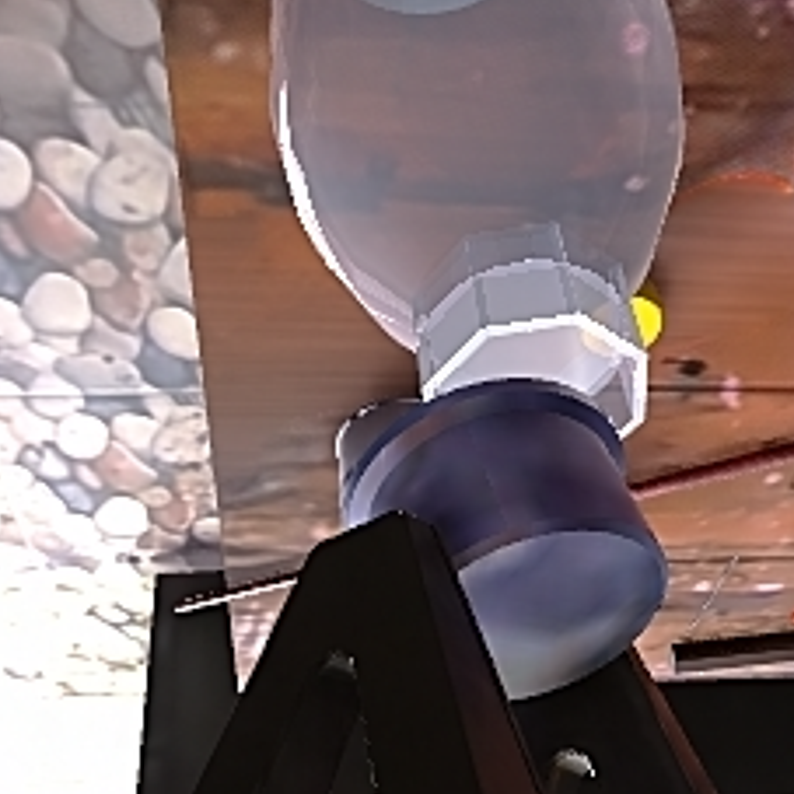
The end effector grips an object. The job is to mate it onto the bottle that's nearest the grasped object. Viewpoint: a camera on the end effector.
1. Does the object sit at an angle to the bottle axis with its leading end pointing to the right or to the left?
left

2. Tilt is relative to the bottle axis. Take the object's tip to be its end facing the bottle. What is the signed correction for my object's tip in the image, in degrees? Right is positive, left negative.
9°

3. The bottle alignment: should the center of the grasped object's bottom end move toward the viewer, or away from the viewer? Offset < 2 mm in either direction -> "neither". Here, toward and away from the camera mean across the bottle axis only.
toward

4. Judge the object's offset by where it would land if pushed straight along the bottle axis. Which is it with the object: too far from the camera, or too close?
Too far from the camera, 5 mm.

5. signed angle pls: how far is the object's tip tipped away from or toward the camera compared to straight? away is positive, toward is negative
+2°

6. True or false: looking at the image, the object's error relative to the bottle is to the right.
False

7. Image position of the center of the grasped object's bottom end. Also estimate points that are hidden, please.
(485, 490)

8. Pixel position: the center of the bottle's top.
(536, 405)

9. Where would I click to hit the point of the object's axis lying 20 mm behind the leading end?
(536, 623)

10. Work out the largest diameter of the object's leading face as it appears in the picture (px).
284 px

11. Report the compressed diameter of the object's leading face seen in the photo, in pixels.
189 px

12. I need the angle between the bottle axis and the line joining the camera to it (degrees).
46°

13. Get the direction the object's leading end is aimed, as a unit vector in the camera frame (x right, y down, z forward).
[-0.25, -0.74, 0.62]

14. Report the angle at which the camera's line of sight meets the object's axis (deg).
48°

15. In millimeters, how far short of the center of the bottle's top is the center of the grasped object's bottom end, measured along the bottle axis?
7 mm

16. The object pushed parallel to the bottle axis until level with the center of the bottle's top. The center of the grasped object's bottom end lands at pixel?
(478, 445)

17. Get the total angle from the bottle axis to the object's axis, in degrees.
10°
